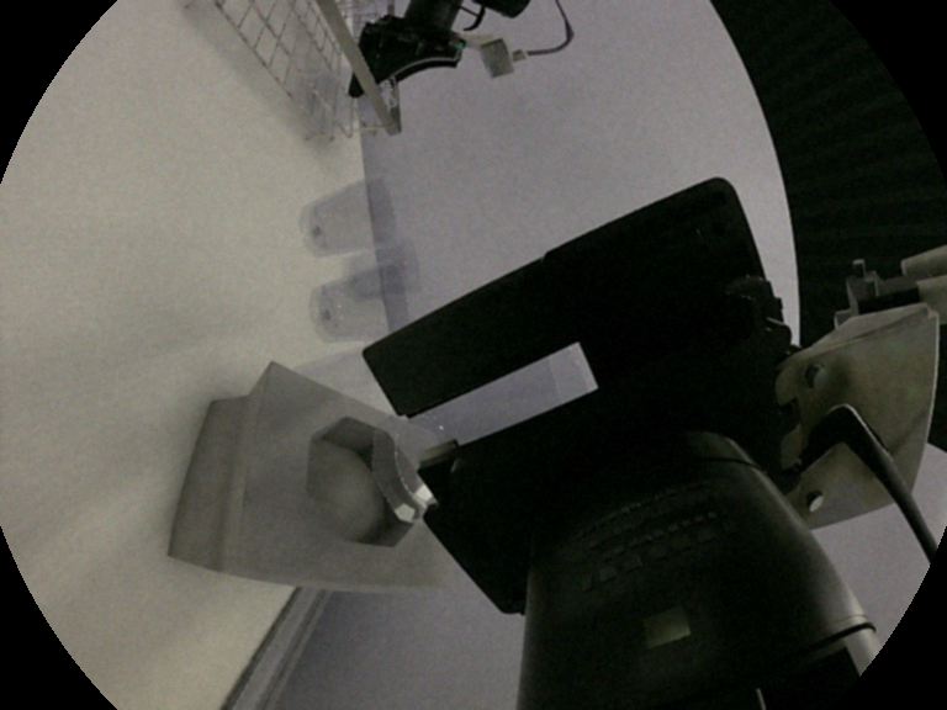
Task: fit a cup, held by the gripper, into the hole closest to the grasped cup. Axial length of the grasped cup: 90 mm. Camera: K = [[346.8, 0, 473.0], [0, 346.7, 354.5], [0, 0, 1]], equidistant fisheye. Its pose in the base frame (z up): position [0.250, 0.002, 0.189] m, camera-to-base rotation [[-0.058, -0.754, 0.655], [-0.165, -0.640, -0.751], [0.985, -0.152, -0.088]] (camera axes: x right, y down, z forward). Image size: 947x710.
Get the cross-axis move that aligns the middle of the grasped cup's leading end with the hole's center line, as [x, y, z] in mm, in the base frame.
[-4.0, 12.4, -7.2]
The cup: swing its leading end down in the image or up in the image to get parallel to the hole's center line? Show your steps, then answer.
Leading end at (416, 466)
10 mm back along its center line: (431, 461)
If it were straight, that would be at (429, 459)
The difference has a component of 3.5 px down in the image
At about 1.99 px/mm, that's 3.5 / 1.99 = 1.8 mm
Its tail end leans asin(1.8 / 10) = 10° that way, so its leading end points up in the image
Answer: Down
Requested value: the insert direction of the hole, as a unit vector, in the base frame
[-0.10, -0.52, -0.85]
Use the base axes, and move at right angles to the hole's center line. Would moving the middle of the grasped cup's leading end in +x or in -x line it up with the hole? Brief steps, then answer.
Move down in the image ≈ -5.8 mm, along [-0.78, -0.49, 0.39]
Move away from the camera ≈ -13.7 mm, along [0.62, -0.70, 0.36]
x: -5.8 × -0.78 + -13.7 × 0.62 = -4.0 mm
Answer: -x
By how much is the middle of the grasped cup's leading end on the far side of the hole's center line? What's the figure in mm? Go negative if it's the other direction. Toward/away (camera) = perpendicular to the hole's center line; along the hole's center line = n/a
13.7
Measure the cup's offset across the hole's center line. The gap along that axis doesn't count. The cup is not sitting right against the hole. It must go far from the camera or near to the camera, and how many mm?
Near to the camera, by 13.7 mm.
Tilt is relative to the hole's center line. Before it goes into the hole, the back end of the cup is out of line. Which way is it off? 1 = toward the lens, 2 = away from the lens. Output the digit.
2
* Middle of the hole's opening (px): (367, 480)
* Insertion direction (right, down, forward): [-0.74, 0.54, 0.40]
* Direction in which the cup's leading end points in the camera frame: [-0.84, 0.38, 0.37]
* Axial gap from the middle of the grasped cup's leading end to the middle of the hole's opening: 23.2 mm
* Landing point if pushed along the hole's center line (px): (389, 480)
